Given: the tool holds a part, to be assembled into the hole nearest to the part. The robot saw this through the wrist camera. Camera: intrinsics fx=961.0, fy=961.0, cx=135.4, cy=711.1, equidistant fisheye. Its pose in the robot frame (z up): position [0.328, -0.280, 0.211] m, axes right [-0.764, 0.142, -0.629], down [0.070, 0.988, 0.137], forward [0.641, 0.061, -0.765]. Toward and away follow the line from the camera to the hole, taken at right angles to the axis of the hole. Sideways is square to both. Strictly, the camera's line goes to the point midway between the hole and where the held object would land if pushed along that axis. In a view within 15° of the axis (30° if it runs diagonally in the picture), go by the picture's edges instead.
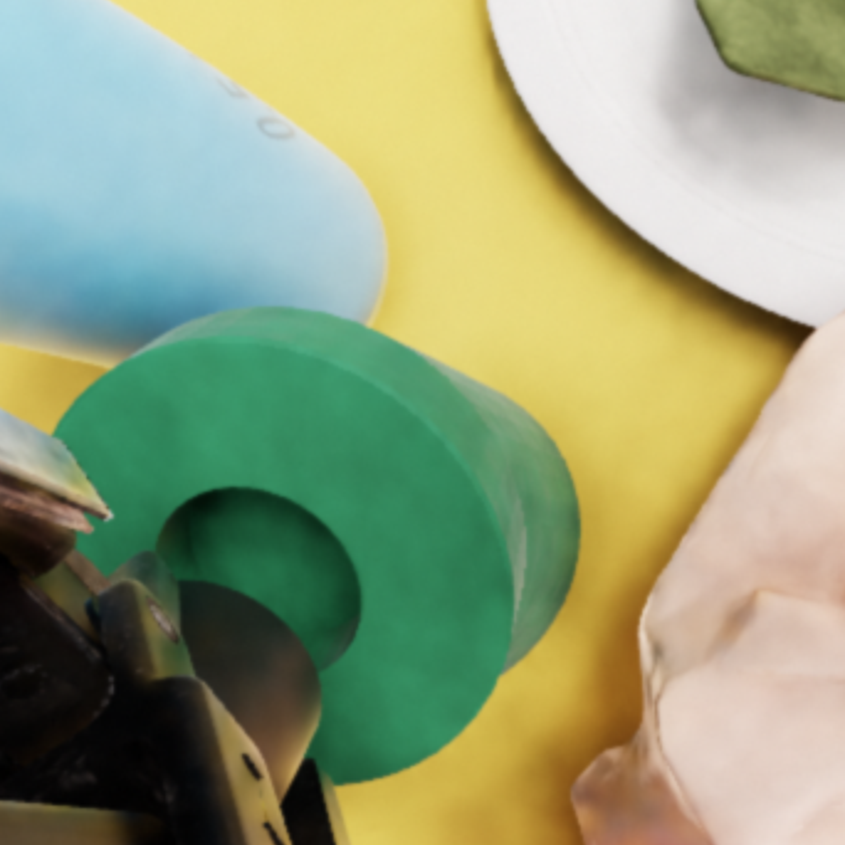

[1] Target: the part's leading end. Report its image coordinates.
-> (211, 679)
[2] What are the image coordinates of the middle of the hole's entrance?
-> (254, 588)
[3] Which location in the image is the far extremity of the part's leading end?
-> (167, 743)
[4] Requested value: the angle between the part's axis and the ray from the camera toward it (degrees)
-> 43
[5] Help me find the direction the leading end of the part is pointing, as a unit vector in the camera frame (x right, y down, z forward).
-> [0.42, -0.60, 0.68]
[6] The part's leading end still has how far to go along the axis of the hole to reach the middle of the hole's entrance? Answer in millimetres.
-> 19 mm
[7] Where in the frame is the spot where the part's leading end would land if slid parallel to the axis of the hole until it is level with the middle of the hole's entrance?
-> (250, 619)
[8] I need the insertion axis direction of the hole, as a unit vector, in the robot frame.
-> [0.08, -0.47, -0.88]
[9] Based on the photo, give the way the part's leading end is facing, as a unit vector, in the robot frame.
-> [0.07, -0.49, -0.87]
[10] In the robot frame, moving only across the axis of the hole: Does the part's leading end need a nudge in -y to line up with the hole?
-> yes
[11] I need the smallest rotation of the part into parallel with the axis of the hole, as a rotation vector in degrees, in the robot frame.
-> [1, 0, 0]
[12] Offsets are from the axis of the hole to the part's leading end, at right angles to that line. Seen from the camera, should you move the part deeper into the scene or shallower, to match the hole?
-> Shallower
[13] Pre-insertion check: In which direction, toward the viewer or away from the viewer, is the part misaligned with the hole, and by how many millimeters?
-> Away from the viewer, 6 mm
